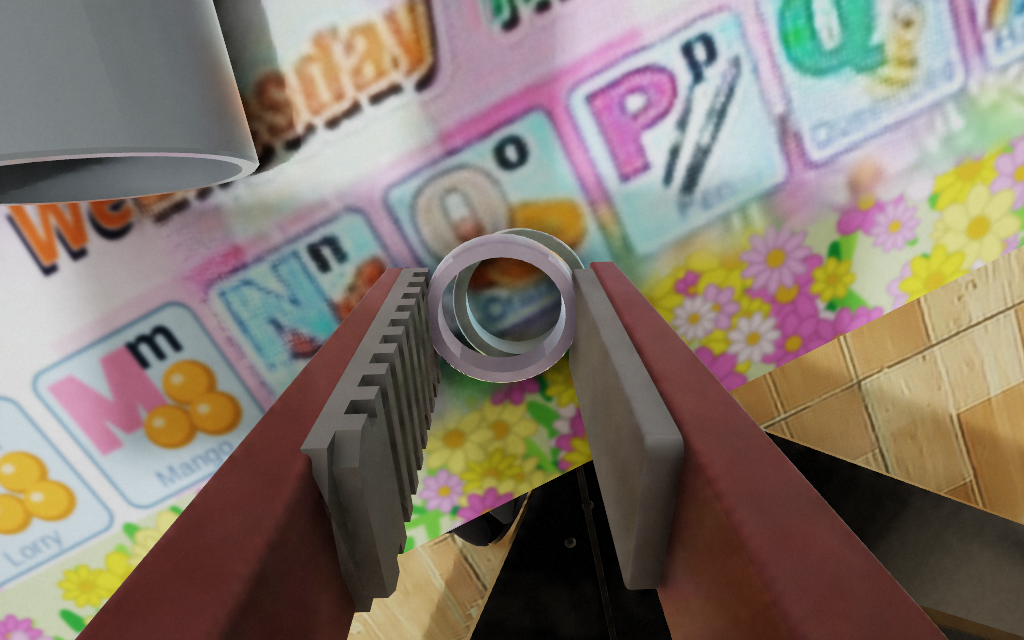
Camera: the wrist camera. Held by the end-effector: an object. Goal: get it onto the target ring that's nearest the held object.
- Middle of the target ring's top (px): (522, 299)
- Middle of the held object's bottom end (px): (501, 305)
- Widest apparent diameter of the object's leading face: 148 px
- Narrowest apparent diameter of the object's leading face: 135 px
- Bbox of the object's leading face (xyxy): [427, 233, 575, 368]
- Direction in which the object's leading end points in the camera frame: [-0.02, -0.43, 0.90]
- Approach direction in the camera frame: [-0.08, -0.22, 0.97]
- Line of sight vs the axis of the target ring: 12°
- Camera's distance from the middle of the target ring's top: 8.0 cm
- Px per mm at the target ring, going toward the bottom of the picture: 5.6
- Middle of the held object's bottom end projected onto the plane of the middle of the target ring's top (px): (499, 299)
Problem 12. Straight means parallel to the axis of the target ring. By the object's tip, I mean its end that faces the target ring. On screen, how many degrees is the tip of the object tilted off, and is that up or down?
13°, up
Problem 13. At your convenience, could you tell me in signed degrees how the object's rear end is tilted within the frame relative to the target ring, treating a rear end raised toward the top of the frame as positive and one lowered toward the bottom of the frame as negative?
-13°
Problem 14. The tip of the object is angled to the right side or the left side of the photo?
It is angled to the right side.
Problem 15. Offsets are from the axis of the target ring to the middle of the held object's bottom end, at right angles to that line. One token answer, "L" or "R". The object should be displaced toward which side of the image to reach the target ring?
R
